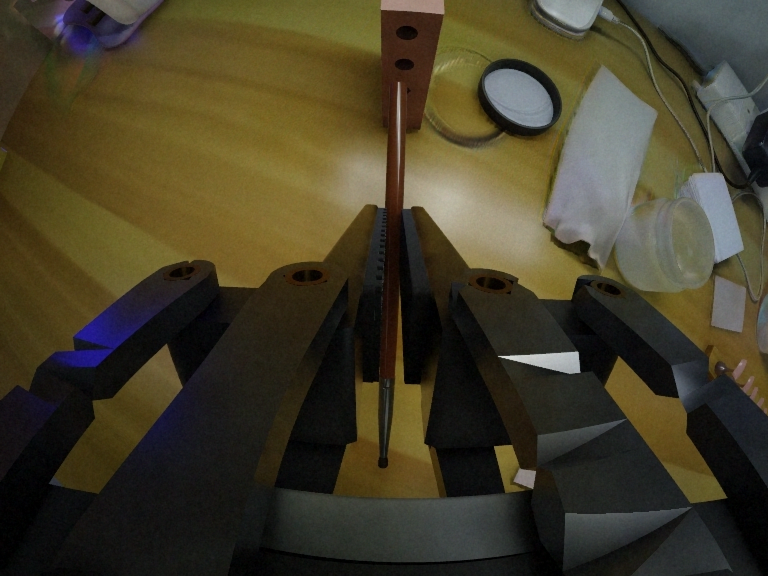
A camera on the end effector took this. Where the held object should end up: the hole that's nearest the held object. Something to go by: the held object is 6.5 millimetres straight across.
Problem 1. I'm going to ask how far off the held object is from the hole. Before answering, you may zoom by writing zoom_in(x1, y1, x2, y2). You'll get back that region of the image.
zoom_in(320, 20, 450, 150)
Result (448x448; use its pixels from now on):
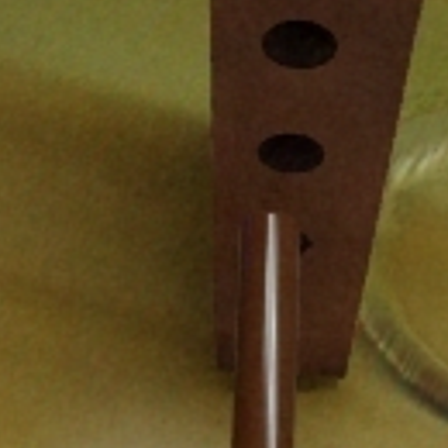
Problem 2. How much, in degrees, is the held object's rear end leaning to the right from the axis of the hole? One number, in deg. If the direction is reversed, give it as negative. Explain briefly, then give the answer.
Leading end at (270, 221)
20 mm back along its center line: (264, 384)
If it were straight, that would be at (262, 374)
The difference has a component of 2.9 px to the right
At about 9.74 px/mm, that's 2.9 / 9.74 = 0.3 mm
Its rear end leans asin(0.3 / 20) = 1° that way, so its leading end points to the left
Answer: 1
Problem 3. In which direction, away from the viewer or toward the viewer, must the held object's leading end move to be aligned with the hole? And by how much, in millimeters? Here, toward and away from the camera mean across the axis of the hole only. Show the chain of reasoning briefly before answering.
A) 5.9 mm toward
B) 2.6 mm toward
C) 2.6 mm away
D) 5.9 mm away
Leading end at (270, 221), hole at (290, 153)
Gap along the axis ≈ 12.4 mm
Pushed straight in, it lands at (274, 139)
Its miss has a component of 13.8 px toward the viewer
Scale that way ≈ 5.26 px/mm
Offset = 13.8 / 5.26 = 2.6 mm
Answer: C
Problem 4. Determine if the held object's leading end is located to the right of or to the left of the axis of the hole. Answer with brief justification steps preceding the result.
Leading end at (270, 221), hole at (290, 153)
Gap along the axis ≈ 12.4 mm
Pushed straight in, it lands at (274, 139)
Its miss has a component of 17.0 px to the left
Scale that way ≈ 8.83 px/mm
Offset = 17.0 / 8.83 = 1.9 mm
Answer: Left
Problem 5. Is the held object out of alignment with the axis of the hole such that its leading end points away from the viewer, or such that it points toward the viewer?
Toward
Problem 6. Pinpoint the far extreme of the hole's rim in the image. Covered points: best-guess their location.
(289, 173)
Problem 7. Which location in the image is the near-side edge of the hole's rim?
(292, 133)
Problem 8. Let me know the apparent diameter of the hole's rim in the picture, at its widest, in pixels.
67 px
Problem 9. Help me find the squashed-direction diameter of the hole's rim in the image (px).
40 px
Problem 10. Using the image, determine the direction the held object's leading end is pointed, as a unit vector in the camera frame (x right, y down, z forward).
[0.04, -0.99, -0.11]
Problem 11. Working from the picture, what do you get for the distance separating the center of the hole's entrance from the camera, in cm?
14.2 cm
